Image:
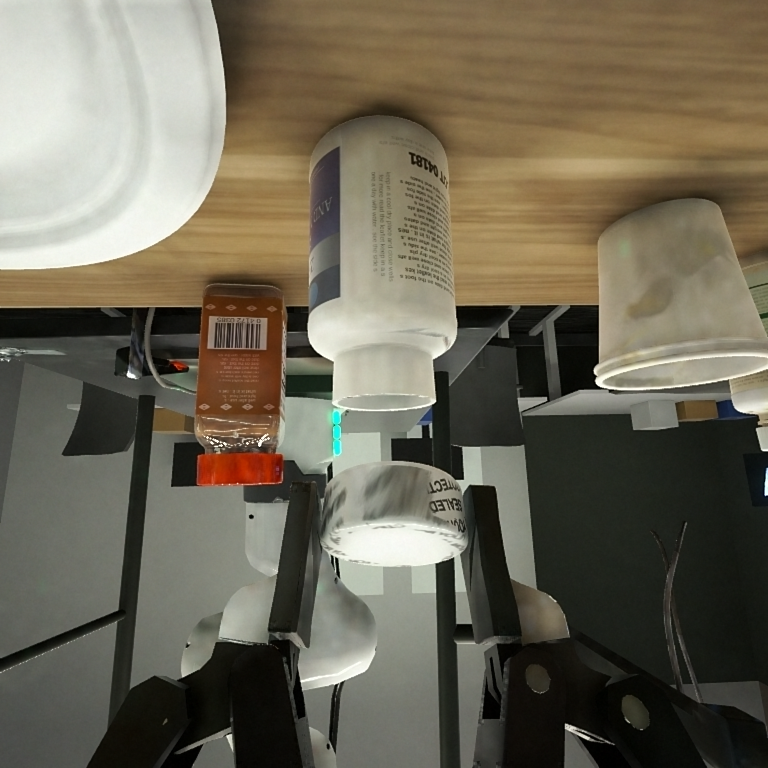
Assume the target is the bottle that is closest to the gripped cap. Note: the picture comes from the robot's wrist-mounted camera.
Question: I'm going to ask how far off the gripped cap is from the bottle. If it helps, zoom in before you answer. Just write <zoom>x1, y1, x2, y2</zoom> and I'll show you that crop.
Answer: <zoom>240, 340, 490, 590</zoom>
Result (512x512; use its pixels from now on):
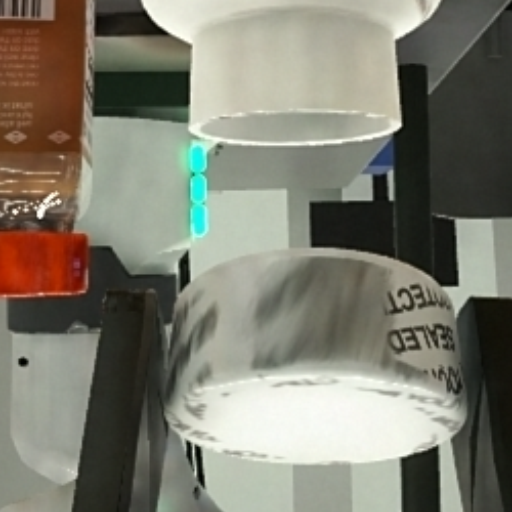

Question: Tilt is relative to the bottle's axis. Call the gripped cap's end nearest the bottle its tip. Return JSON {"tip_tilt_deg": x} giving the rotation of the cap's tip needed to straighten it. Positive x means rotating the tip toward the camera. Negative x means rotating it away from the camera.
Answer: {"tip_tilt_deg": 25.8}

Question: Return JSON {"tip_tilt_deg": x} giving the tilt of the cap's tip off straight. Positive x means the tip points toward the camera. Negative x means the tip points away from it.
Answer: {"tip_tilt_deg": -25.8}
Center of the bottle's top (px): x=295, y=129
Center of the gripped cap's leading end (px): x=313, y=307
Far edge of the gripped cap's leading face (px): x=312, y=358
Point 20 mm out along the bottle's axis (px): x=298, y=267
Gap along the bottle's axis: 25.5 mm
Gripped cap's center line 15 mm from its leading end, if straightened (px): x=315, y=419
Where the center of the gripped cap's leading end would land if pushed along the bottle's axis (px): x=308, y=129
